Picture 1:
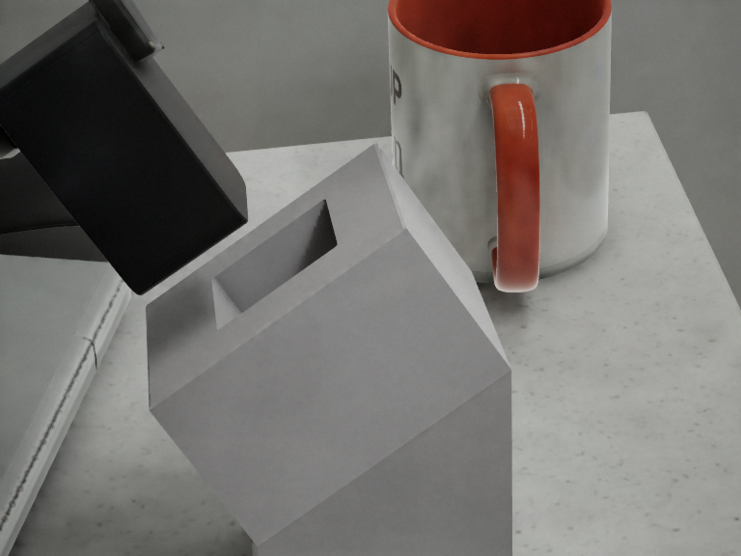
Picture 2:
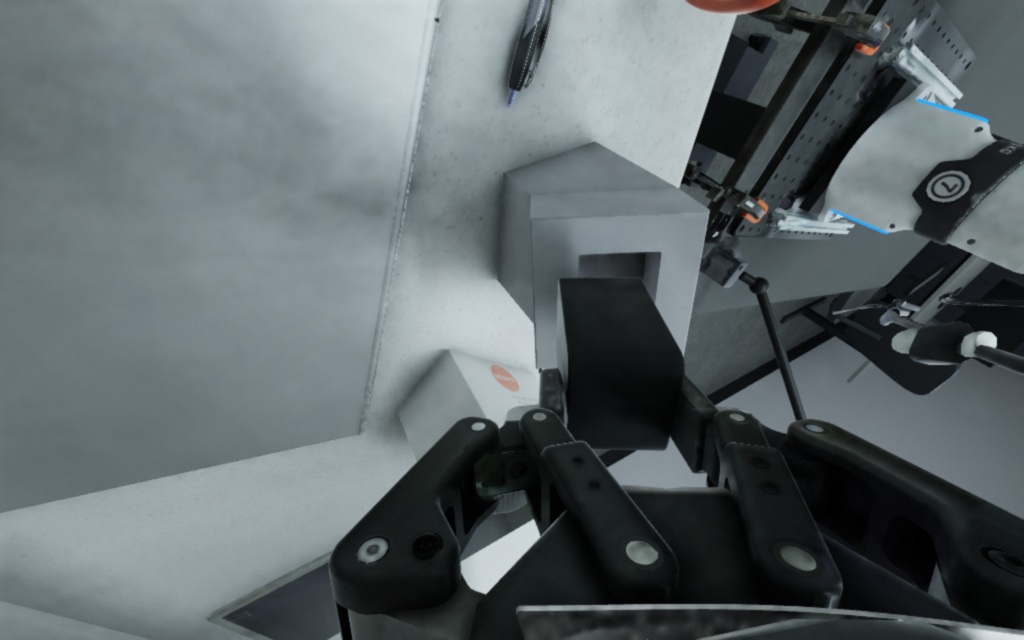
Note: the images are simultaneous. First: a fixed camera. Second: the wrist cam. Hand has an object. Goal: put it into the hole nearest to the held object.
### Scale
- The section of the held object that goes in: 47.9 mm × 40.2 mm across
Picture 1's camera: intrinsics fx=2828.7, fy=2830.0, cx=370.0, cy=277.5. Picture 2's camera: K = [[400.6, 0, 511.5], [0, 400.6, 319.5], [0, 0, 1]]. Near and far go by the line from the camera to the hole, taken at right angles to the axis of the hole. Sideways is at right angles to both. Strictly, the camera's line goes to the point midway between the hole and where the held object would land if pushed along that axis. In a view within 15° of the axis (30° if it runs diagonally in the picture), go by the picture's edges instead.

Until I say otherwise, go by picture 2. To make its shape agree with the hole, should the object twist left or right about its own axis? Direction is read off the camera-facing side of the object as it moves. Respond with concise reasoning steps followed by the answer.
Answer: Across its leading end, its midline runs from (556, 313) to (633, 313)
Matched to the hole, that would run from (556, 314) to (633, 312)
So it's rolled about 2° right
Answer: left
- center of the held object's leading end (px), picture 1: (195, 241)
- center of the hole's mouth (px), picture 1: (272, 262)
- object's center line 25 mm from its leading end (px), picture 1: (145, 177)
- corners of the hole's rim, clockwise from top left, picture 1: (211, 278), (325, 198), (337, 245), (217, 330)
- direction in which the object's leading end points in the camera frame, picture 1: [0.58, 0.76, 0.29]
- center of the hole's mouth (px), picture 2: (616, 296)
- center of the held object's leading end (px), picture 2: (594, 313)
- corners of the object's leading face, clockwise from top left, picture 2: (557, 278), (638, 277), (628, 346), (555, 346)
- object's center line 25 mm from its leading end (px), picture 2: (601, 339)
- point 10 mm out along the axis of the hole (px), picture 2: (619, 304)
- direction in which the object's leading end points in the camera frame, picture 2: [0.05, -0.50, 0.86]
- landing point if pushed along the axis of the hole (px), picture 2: (590, 297)
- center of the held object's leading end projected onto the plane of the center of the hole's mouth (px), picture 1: (233, 290)
